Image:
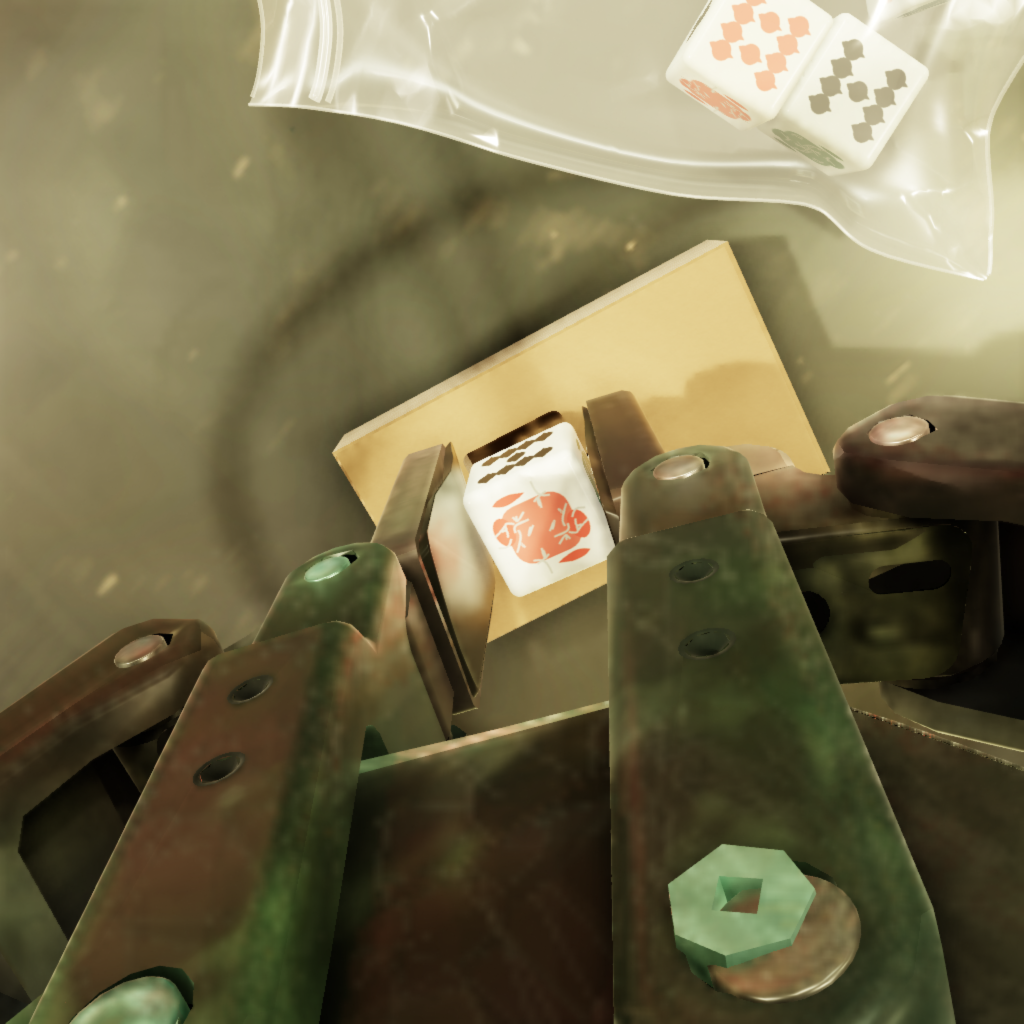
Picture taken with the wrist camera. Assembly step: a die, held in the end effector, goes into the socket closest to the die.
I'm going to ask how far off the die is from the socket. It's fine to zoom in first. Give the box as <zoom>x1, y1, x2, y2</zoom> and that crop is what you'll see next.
<zoom>370, 270, 710, 610</zoom>
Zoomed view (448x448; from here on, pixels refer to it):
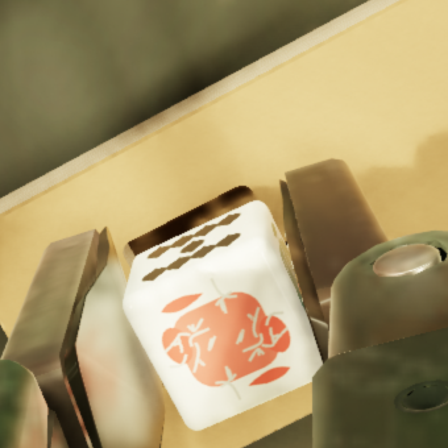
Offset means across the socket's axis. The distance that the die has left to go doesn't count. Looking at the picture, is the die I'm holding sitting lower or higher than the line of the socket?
higher
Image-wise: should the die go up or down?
Down
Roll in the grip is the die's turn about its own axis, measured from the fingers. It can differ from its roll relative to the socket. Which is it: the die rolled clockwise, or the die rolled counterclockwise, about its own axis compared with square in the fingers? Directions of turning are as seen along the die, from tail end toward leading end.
Counterclockwise
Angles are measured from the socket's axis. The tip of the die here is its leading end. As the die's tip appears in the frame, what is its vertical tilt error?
Tip tilted up
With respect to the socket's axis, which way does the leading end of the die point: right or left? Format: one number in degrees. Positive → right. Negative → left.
3
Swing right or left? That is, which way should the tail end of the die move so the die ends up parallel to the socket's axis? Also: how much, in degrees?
Right, 3°
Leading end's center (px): x=227, y=288
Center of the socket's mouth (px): x=216, y=276
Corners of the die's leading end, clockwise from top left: x=129, y=255, x=261, y=192, x=324, y=320, x=196, y=379
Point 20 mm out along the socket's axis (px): x=225, y=323
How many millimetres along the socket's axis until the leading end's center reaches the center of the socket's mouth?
Unclear when looking along the axis: about 8 to 24 mm. A look from the side would settle it.
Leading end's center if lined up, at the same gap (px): x=222, y=310
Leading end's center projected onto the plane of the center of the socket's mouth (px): x=220, y=256
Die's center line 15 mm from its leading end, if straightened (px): x=236, y=328
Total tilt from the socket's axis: 5°
